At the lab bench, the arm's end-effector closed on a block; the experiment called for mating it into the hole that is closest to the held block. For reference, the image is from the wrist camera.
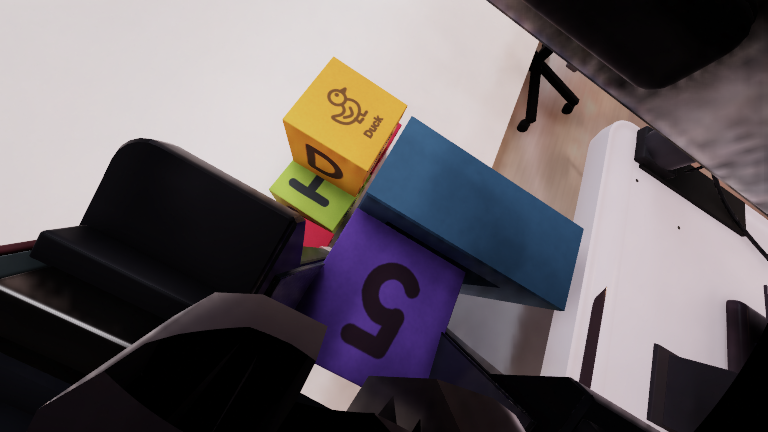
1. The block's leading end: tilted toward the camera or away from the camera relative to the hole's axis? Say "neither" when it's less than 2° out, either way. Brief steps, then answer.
If it were straight, the block would be seen about 78° from end-on
It's seen about 74° from end-on
Its back end leans 78 - 74 = 4° toward the camera, so its leading end points away from the camera
Final answer: Away
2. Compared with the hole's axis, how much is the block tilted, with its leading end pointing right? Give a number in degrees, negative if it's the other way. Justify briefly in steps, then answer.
Leading end at (393, 250)
50 mm back along its center line: (339, 358)
If it were straight, that would be at (339, 355)
The difference has a component of 1.9 px right
At about 2.47 px/mm, that's 1.9 / 2.47 = 0.8 mm
Its back end leans asin(0.8 / 50) = 1° that way, so its leading end points left
Final answer: -1
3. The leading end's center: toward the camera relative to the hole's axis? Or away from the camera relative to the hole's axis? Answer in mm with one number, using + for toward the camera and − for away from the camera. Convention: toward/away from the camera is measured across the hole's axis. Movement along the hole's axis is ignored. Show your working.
Leading end at (393, 250), hole at (419, 258)
Gap along the axis ≈ 2.3 mm
Pushed straight in, it lands at (395, 245)
Its miss has a component of 0.1 px toward the camera
Scale that way ≈ 0.46 px/mm
Offset = 0.1 / 0.46 = 0.2 mm
Final answer: 0.2
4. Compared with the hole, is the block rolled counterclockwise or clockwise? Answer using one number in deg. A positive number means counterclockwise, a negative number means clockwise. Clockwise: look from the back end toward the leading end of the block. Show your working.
Across its leading end, its midline runs from (347, 223) to (436, 275)
Matched to the hole, that would run from (347, 223) to (436, 275)
So it's rolled about 0°
Final answer: 0
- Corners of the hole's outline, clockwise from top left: (364, 238), (388, 220), (500, 287), (439, 281)
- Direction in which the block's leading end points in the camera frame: [0.44, -0.81, 0.38]
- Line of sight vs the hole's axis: 77°
